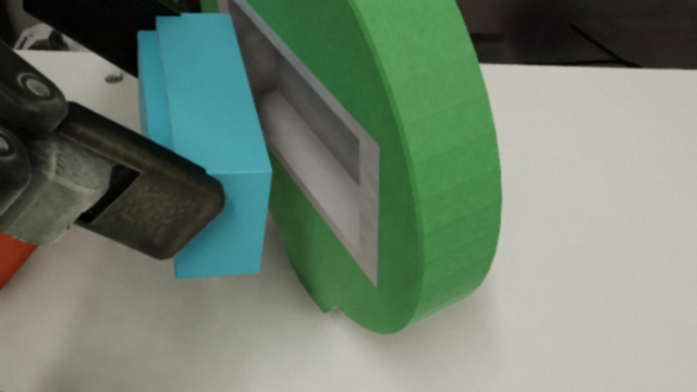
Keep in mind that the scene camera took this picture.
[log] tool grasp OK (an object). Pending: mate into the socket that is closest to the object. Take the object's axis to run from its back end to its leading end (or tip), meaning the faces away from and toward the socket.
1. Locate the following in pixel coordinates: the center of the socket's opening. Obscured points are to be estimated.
[290, 118]
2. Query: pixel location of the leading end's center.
[243, 135]
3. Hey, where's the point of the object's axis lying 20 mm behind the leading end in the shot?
[161, 137]
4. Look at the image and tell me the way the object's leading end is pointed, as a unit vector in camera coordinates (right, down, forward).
[0.96, -0.05, 0.29]
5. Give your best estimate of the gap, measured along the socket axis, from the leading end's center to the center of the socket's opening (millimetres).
13.0 mm
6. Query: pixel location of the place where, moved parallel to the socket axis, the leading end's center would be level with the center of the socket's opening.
[290, 118]
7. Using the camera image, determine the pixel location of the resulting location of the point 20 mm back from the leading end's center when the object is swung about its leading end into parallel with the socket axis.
[167, 163]
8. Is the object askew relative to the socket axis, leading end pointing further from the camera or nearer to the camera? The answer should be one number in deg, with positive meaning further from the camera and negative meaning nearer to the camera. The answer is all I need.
-5
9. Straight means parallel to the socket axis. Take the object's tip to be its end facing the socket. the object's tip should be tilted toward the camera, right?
no
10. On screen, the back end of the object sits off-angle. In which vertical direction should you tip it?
Down
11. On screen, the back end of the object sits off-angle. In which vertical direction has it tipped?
Up
